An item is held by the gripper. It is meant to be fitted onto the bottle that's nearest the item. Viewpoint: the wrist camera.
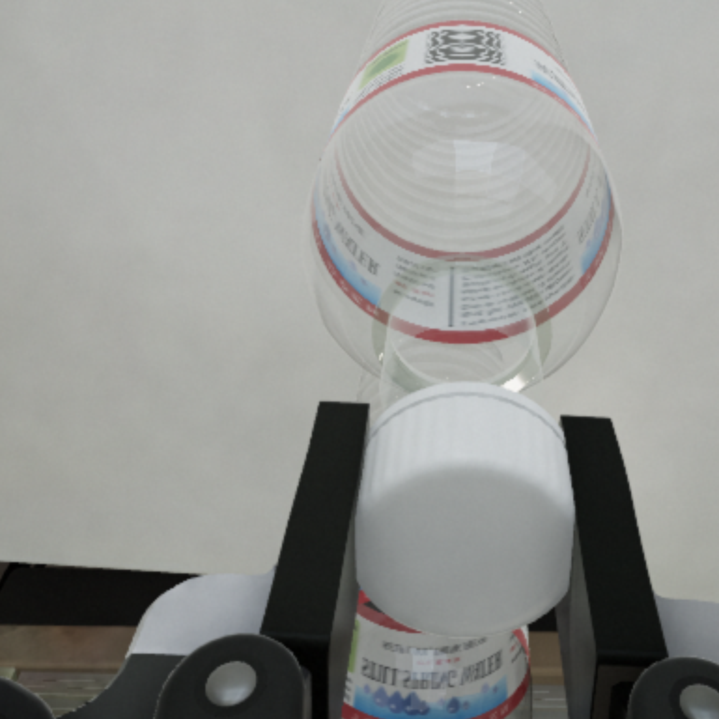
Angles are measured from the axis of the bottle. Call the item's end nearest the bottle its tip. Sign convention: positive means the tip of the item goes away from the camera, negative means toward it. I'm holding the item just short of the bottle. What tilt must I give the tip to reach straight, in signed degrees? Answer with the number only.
-5
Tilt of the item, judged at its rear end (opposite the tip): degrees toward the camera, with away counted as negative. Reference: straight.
5°
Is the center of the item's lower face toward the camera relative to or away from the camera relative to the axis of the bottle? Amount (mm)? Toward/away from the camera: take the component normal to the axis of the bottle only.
Away, 0.1 mm
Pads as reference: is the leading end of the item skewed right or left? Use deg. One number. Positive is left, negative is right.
0
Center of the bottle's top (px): (461, 337)
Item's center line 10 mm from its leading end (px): (465, 526)
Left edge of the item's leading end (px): (358, 470)
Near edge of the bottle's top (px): (462, 258)
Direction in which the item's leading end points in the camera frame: [0.01, -0.35, 0.94]
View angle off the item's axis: 39 degrees
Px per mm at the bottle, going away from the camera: 5.0
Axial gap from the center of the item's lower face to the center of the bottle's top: 29.8 mm
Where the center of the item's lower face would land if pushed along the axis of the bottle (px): (465, 337)
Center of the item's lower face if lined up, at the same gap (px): (460, 471)
